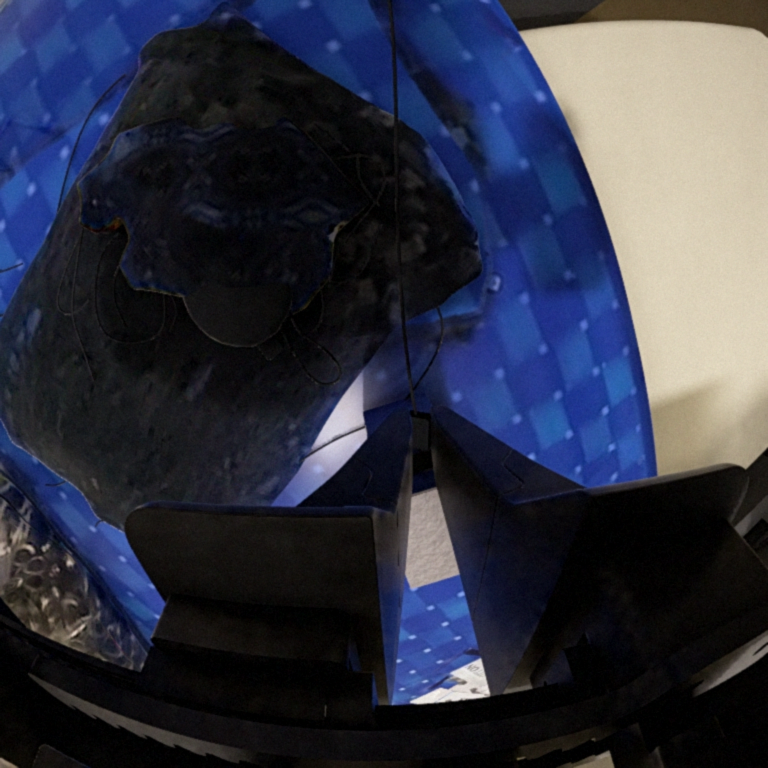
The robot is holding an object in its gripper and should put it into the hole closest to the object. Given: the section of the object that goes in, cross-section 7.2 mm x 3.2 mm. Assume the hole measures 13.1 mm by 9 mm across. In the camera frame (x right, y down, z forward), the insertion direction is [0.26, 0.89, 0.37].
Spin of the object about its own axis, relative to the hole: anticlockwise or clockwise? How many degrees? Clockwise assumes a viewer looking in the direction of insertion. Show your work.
Across its leading end, its midline runs from [407, 445] to [430, 450]
Matched to the hole, that would run from [406, 449] to [430, 446]
So it's rolled about 33° clockwise
=> 33° clockwise
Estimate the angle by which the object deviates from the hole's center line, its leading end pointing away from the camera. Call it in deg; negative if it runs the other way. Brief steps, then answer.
If it were straight, the object would be seen about 58° from end-on
It's seen about 55° from end-on
Its rear end leans 58 - 55 = 3° nearer to the camera, so its leading end points further from the camera
=> 3
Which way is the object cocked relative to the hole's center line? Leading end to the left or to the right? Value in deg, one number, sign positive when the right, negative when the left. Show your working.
Leading end at [418, 447]
50 mm back along its center line: [417, 269]
If it were straight, that would be at [371, 274]
The difference has a component of 45.9 px to the right
At about 4.2 px/mm, that's 45.9 / 4.2 = 10.9 mm
Its rear end leans asin(10.9 / 50) = 13° that way, so its leading end points to the left
=> -13
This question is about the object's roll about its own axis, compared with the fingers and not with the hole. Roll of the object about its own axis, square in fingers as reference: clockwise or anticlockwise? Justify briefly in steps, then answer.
Across its leading end, its midline runs from [407, 445] to [430, 450]
Square in the fingers, that would run from [406, 448] to [430, 447]
So it's rolled about 26° clockwise
=> Clockwise
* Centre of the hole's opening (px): [421, 461]
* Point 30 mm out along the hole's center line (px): [396, 367]
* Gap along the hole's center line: 4.7 mm
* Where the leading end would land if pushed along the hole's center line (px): [422, 460]
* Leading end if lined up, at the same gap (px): [418, 448]
